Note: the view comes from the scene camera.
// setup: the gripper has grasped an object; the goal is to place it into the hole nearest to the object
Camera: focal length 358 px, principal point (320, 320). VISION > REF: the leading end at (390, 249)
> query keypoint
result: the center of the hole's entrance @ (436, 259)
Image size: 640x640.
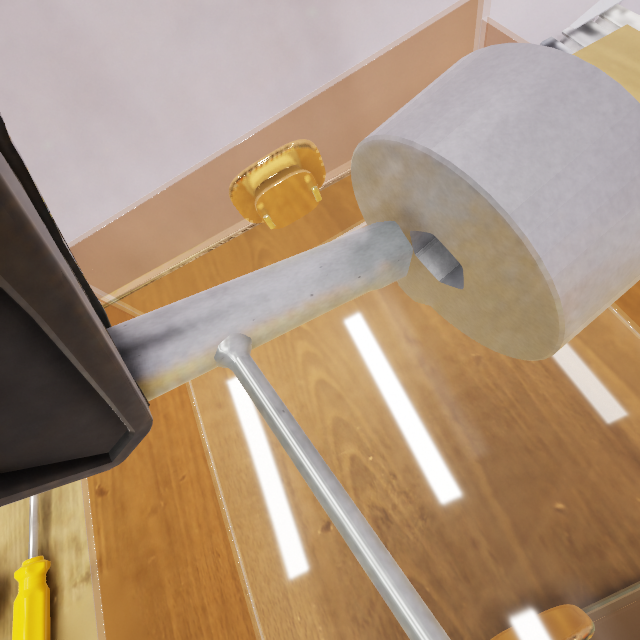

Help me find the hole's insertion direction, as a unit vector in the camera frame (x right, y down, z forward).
[0.76, -0.65, 0.03]

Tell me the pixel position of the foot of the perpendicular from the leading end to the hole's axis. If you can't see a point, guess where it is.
(414, 278)

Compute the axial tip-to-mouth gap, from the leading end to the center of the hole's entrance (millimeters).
7.7 mm

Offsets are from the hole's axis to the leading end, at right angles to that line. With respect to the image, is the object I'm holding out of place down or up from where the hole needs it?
up

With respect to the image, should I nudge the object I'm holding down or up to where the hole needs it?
down

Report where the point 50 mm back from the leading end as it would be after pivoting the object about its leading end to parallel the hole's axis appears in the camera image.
(246, 370)

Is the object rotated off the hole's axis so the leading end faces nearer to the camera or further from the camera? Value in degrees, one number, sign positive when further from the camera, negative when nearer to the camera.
26

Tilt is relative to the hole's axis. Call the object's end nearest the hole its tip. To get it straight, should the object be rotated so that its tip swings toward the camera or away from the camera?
Toward the camera

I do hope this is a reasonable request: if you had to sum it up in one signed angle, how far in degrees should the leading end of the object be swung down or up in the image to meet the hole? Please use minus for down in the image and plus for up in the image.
+11°

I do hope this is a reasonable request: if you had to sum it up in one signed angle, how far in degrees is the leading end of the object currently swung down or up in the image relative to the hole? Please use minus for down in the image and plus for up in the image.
-11°

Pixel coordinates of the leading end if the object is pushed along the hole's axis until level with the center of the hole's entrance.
(411, 231)
